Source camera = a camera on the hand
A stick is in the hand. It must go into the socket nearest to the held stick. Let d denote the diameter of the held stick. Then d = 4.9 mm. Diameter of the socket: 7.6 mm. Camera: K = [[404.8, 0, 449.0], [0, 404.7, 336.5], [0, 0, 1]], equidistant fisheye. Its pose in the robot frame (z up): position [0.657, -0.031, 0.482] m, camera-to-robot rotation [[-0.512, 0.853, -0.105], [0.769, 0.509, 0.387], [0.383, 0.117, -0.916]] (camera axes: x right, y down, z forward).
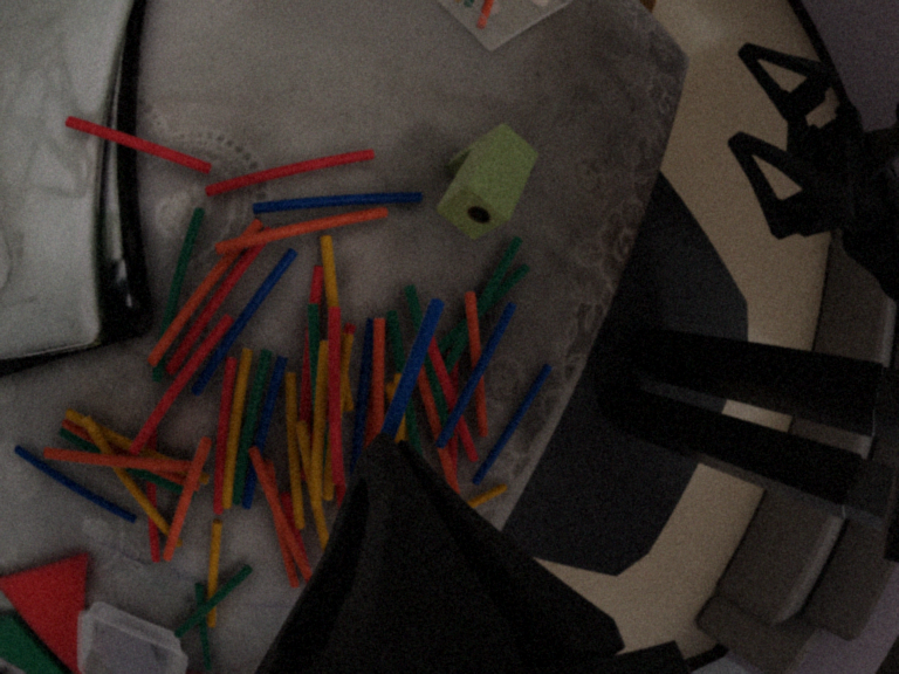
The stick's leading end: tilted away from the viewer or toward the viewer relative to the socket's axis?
toward
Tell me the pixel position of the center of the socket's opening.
(479, 215)
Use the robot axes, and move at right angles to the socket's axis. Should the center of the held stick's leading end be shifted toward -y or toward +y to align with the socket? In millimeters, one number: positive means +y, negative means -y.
-4
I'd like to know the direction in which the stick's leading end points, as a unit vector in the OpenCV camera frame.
[0.32, -0.89, 0.31]
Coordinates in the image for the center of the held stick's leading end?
(437, 301)
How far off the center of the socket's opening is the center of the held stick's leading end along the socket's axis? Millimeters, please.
31 mm
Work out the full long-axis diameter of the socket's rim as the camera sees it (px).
22
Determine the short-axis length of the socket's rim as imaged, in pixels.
13
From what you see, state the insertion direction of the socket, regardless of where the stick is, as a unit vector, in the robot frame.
[-0.96, 0.00, -0.28]
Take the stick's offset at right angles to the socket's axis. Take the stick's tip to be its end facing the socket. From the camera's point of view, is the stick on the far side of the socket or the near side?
The far side
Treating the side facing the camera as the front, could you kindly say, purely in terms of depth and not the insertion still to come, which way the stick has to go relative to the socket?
Toward the front
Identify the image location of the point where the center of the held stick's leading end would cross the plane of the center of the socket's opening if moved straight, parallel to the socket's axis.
(472, 229)
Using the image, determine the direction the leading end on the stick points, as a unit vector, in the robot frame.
[-0.96, -0.09, -0.27]
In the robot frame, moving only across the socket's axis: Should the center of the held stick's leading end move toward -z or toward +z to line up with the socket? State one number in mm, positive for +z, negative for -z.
8
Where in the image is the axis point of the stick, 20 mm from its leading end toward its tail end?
(416, 357)
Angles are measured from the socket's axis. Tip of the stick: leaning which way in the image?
Left
